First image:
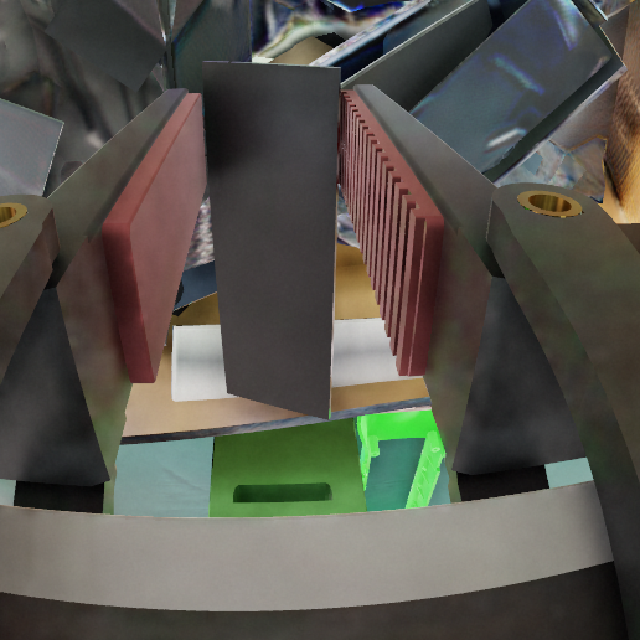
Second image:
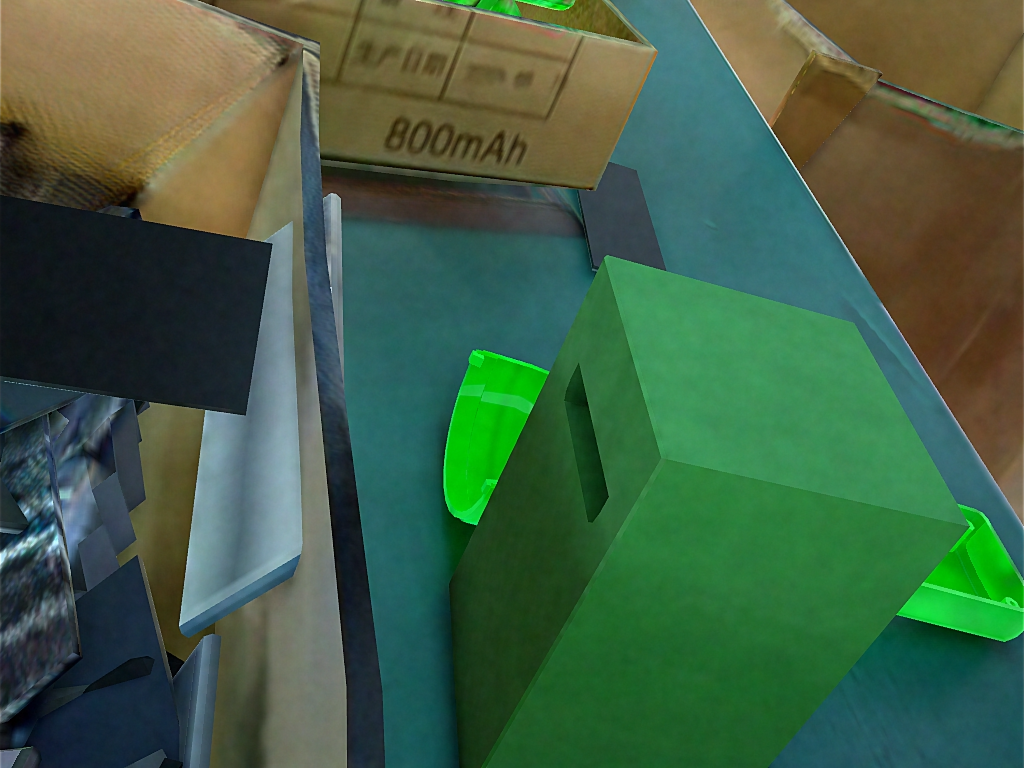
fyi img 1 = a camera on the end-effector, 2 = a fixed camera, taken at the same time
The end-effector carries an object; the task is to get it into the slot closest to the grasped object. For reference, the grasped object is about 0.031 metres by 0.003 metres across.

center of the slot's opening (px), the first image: (282, 493)
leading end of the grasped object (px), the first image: (278, 403)
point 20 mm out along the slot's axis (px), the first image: (281, 461)
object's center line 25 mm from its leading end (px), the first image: (276, 332)
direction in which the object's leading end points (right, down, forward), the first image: [0.00, 0.89, 0.45]
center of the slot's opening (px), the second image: (584, 441)
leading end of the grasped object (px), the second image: (259, 328)
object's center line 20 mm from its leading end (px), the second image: (127, 307)
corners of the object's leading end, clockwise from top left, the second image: (272, 243), (246, 411), (245, 420), (271, 253)
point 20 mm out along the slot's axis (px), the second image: (476, 417)
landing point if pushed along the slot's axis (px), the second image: (601, 408)
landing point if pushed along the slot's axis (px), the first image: (282, 511)
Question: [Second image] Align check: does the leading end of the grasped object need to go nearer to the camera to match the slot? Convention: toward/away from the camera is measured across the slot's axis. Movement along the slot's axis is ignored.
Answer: no
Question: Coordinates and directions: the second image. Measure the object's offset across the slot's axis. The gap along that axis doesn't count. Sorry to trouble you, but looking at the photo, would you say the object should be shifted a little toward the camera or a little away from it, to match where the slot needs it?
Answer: away
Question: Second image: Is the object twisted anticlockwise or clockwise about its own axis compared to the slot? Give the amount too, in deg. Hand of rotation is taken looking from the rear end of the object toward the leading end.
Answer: clockwise, 23.0 degrees
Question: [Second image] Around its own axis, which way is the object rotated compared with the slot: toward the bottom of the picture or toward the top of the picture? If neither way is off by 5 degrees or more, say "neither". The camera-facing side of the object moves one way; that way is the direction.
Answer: down
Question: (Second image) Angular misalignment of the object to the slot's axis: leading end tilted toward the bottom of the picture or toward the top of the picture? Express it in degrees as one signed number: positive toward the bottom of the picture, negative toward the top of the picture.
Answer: -4.0
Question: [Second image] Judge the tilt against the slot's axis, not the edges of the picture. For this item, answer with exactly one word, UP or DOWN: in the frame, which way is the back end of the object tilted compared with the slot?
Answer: DOWN
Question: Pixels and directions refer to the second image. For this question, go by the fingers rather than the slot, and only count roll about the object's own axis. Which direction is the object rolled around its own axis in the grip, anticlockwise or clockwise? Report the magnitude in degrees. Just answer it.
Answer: clockwise, 23.5 degrees
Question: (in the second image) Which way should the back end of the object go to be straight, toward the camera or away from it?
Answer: Toward the camera, by 3.0°.
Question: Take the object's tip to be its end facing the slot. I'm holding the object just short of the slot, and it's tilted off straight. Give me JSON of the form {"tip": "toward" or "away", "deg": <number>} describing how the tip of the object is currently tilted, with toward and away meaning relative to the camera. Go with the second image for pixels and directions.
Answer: {"tip": "toward", "deg": 3.0}
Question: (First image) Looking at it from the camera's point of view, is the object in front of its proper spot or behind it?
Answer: front
